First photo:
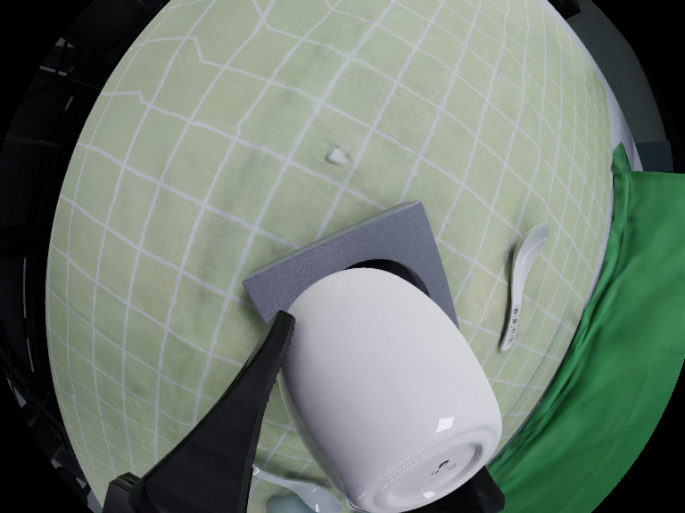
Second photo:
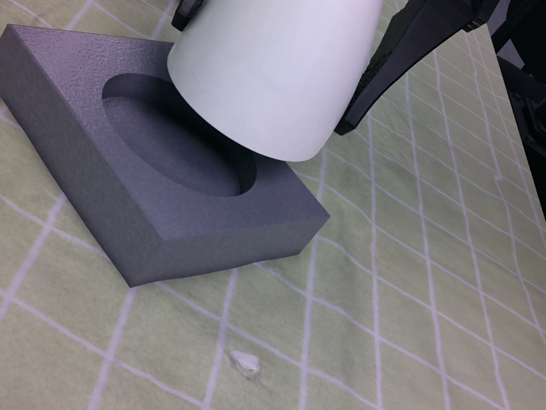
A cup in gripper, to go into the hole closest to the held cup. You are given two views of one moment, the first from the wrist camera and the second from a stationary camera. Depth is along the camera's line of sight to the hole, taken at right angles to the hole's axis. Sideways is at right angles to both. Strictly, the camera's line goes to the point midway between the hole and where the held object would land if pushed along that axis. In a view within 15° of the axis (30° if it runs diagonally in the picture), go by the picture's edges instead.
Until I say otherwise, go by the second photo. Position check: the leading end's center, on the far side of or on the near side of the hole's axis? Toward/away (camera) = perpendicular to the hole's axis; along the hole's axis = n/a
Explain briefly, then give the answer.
The second photo: leading end at (244, 102), hole at (181, 132)
The first photo: leading end at (358, 346), hole at (376, 324)
Let g be the gap along the axis, d the offset away from the second photo's camera, and s the offset to the right in the second photo
s ≈ 15.0 mm
In the second photo it looks 26.2 mm out along the axis: 0.88 g + 0.47 d - 0.01 s = 26.2
In the first photo it looks -13.1 mm across the axis (right is positive): -0.93 d - 0.36 s = -13.1
Solving: g = 25.5 mm, d = 8.3 mm
=> far side

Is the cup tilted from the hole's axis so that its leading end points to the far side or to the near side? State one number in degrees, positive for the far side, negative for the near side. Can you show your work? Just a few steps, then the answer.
If it were straight, the cup would be seen about 66° from end-on
It's seen about 65° from end-on
Its back end leans 66 - 65 = 1° to the near side, so its leading end points to the far side
=> 1

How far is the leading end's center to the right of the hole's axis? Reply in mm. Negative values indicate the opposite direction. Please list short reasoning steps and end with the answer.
Leading end at (244, 102), hole at (181, 132)
Gap along the axis ≈ 25.5 mm
Pushed straight in, it lands at (214, 144)
Its miss has a component of 34.0 px right
Scale that way ≈ 2.27 px/mm
Offset = 34.0 / 2.27 = 15.0 mm
=> 15.0

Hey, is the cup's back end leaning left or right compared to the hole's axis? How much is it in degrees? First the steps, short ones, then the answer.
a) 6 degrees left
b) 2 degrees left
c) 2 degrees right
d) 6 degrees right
Leading end at (244, 102)
50 mm back along its center line: (306, 8)
If it were straight, that would be at (309, 10)
The difference has a component of 3.4 px left
At about 2.48 px/mm, that's 3.4 / 2.48 = 1.4 mm
Its back end leans asin(1.4 / 50) = 2° that way, so its leading end points right
=> b

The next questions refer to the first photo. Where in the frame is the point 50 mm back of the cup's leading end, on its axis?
(401, 416)

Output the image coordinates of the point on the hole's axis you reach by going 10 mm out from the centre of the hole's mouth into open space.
(381, 331)

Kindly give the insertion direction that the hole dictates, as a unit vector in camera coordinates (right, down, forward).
[-0.18, -0.15, 0.97]

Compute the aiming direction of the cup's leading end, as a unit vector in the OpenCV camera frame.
[-0.21, -0.14, 0.97]

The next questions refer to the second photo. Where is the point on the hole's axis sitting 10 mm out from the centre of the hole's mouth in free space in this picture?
(193, 115)

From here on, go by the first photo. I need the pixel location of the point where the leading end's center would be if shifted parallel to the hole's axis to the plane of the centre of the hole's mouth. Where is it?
(347, 324)

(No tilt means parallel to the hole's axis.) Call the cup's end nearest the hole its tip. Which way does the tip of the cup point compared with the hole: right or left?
Left
